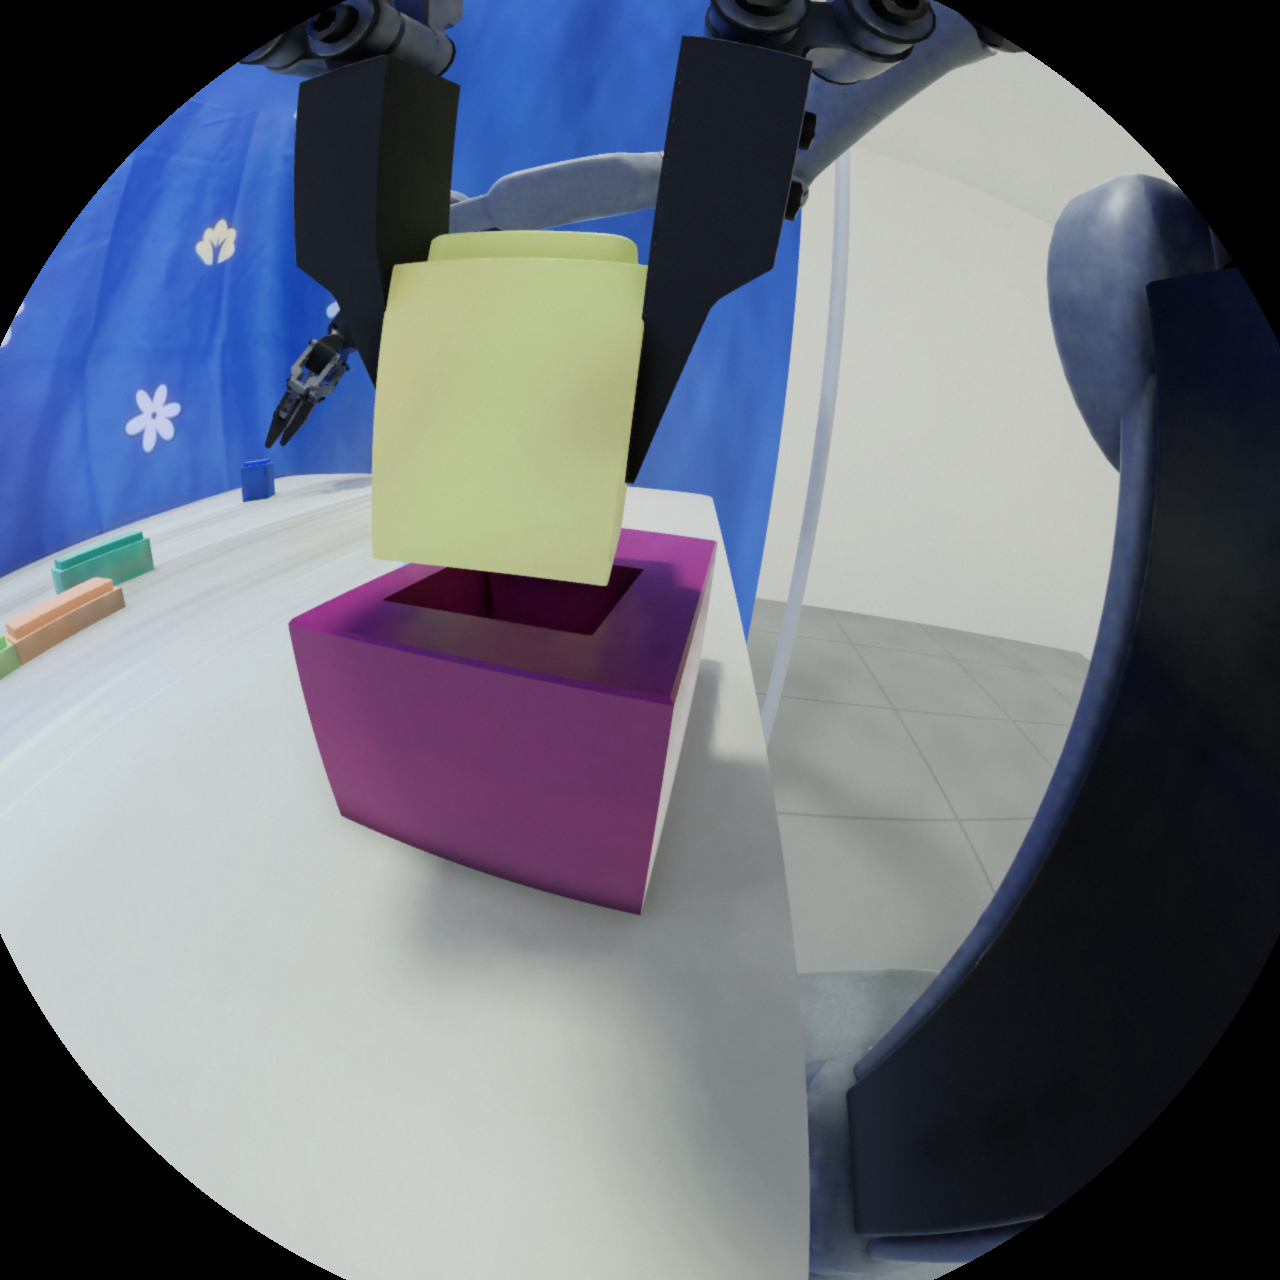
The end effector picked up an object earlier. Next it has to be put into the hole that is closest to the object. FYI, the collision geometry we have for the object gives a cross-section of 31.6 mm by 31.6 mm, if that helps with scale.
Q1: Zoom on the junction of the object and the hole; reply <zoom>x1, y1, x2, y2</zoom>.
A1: <zoom>150, 160, 740, 750</zoom>
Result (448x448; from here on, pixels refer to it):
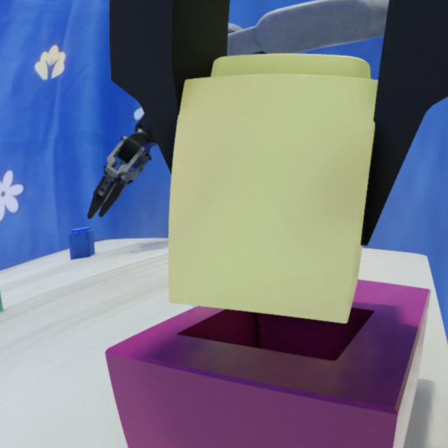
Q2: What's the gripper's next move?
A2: Tilt the object's tail end 2.6° left, pivoting on its leading end. Turn it 10.9° clockwise, as seen from its tail end. Move the object 1.9 mm right and 1.6 mm farther from the camera. Then guide it straight in.
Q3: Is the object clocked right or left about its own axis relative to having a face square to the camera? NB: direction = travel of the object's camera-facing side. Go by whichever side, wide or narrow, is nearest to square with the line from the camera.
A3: Left
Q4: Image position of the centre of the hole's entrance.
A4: [284, 320]
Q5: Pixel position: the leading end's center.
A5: [276, 289]
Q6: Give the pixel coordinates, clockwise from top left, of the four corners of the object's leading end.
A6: [168, 303], [232, 268], [357, 282], [347, 324]
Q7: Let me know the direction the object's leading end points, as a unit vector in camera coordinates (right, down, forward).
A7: [-0.14, 0.90, 0.42]
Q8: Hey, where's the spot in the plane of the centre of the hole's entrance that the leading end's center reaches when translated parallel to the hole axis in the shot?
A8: [275, 322]
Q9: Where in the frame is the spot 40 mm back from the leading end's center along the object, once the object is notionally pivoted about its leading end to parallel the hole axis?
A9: [288, 92]
